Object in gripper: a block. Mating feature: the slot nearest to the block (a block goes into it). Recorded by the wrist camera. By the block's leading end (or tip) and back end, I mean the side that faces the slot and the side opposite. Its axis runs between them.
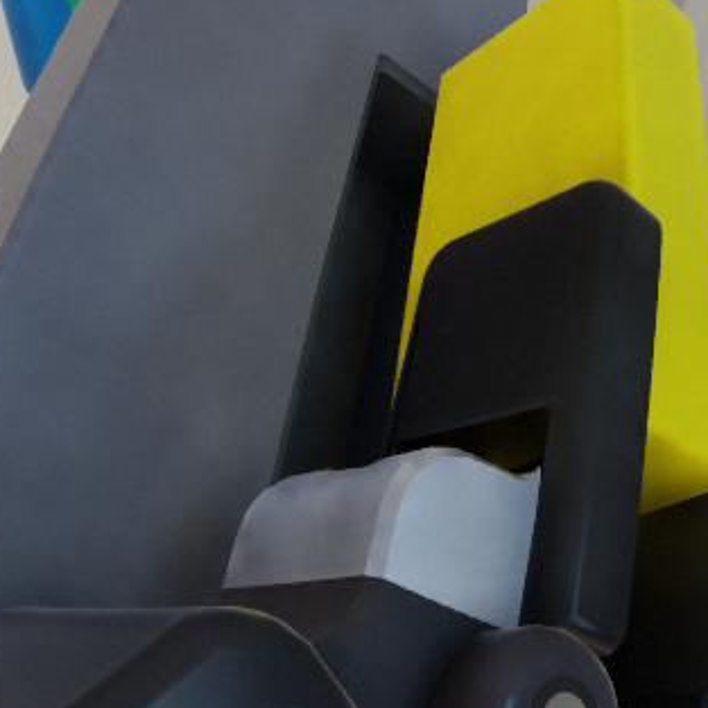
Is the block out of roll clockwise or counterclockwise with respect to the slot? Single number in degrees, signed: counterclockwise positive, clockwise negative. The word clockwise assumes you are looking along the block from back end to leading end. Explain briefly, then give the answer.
Across its leading end, its midline runs from [408, 259] to [506, 324]
Matched to the slot, that would run from [408, 261] to [506, 322]
So it's rolled about 2° clockwise
Answer: -2

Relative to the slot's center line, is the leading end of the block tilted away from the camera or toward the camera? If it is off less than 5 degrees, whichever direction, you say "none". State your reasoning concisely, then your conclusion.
Leading end at [458, 293]
20 mm back along its center line: [603, 213]
If it were straight, that would be at [603, 227]
The difference has a component of 6.8 px away from the camera
At about 5.49 px/mm, that's 6.8 / 5.49 = 1.2 mm
Its back end leans asin(1.2 / 20) = 3° that way, so its leading end points toward the camera
Answer: none

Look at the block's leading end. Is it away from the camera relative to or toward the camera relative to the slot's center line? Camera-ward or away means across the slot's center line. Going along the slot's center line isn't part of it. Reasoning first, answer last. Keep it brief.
Leading end at [458, 293], slot at [392, 319]
Gap along the axis ≈ 8.1 mm
Pushed straight in, it lands at [408, 315]
Its miss has a component of 16.7 px away from the camera
Scale that way ≈ 6.25 px/mm
Offset = 16.7 / 6.25 = 2.7 mm
Answer: away

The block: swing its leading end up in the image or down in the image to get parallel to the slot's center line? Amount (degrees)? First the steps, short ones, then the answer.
Leading end at [458, 293]
20 mm back along its center line: [603, 213]
If it were straight, that would be at [603, 227]
The difference has a component of 12.5 px up in the image
At about 10.28 px/mm, that's 12.5 / 10.28 = 1.2 mm
Its back end leans asin(1.2 / 20) = 3° that way, so its leading end points down in the image
Answer: up, 3 degrees
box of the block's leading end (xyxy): [370, 72, 518, 572]
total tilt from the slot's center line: 5 degrees
